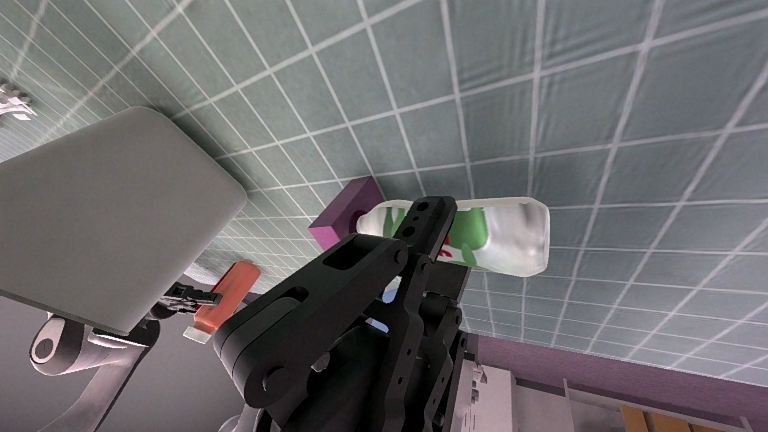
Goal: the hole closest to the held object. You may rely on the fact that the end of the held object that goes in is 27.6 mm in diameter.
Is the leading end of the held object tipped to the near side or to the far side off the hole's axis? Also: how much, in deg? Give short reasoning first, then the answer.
If it were straight, the held object would be seen about 53° from end-on
It's seen about 45° from end-on
Its rear end leans 53 - 45 = 8° to the near side, so its leading end points to the far side
So: 8° to the far side

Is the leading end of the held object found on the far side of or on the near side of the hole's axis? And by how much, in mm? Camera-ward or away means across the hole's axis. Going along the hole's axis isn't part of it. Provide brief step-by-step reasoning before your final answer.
Leading end at (363, 225), hole at (361, 229)
Gap along the axis ≈ 1.7 mm
Pushed straight in, it lands at (361, 225)
Its miss has a component of 0.3 px to the far side
Scale that way ≈ 0.78 px/mm
Offset = 0.3 / 0.78 = 0.4 mm
So: 0.4 mm to the far side

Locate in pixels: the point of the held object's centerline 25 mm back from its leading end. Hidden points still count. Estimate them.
(388, 227)

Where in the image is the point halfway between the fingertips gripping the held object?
(447, 232)

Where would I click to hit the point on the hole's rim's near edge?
(348, 230)

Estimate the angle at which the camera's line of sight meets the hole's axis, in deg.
52
